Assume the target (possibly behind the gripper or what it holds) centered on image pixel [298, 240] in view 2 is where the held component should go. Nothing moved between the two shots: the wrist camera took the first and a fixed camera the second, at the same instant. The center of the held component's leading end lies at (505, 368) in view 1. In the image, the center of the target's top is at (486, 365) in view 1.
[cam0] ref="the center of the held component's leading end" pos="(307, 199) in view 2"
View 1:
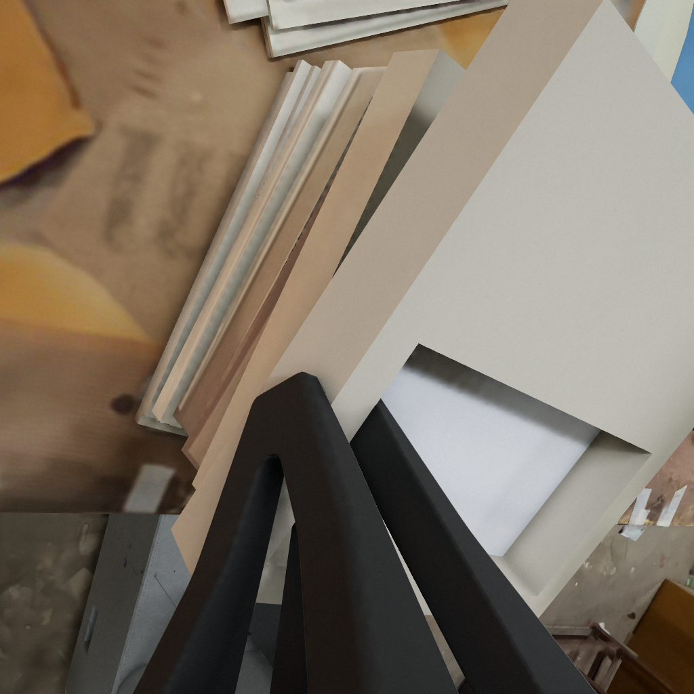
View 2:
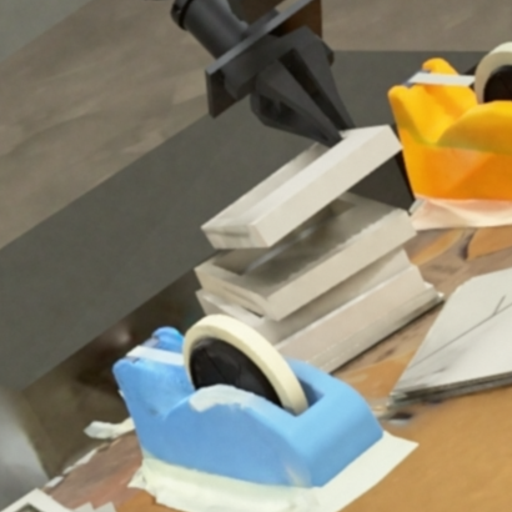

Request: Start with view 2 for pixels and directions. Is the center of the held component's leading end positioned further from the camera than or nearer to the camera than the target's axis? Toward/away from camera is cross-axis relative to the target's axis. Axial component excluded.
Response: further

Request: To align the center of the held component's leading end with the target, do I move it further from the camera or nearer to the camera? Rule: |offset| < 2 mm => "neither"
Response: nearer

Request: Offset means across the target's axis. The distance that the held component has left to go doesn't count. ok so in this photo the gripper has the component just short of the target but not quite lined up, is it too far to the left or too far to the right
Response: too far to the right

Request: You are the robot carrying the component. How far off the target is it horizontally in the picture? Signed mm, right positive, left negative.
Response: +17.7 mm

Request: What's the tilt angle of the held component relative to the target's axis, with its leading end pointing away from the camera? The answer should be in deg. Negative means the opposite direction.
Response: -10

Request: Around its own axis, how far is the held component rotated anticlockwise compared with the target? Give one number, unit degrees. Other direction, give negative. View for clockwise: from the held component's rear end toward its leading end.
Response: -1

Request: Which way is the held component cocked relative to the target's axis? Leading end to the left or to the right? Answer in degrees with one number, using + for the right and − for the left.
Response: 9

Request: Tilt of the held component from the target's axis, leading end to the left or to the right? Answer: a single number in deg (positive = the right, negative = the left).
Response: 9
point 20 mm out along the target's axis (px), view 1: (538, 390)
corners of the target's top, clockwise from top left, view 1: (439, 46), (683, 253), (518, 582), (216, 520)
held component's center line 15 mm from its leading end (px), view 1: (547, 403)
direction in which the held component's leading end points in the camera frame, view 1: [-0.47, -0.50, 0.72]
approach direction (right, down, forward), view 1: [-0.51, -0.29, 0.81]
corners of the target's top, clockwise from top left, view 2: (193, 269), (329, 185), (407, 210), (266, 298)
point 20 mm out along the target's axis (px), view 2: (287, 215)
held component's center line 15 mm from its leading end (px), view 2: (295, 181)
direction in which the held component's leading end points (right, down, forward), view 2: [0.54, 0.81, 0.21]
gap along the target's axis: 23.1 mm
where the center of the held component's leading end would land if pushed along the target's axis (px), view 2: (320, 227)
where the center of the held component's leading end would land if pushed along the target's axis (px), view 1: (445, 340)

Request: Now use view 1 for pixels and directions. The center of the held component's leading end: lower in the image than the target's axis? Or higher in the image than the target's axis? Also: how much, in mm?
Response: higher, 1.4 mm

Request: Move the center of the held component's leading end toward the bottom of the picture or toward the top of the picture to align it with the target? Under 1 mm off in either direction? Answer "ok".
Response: down
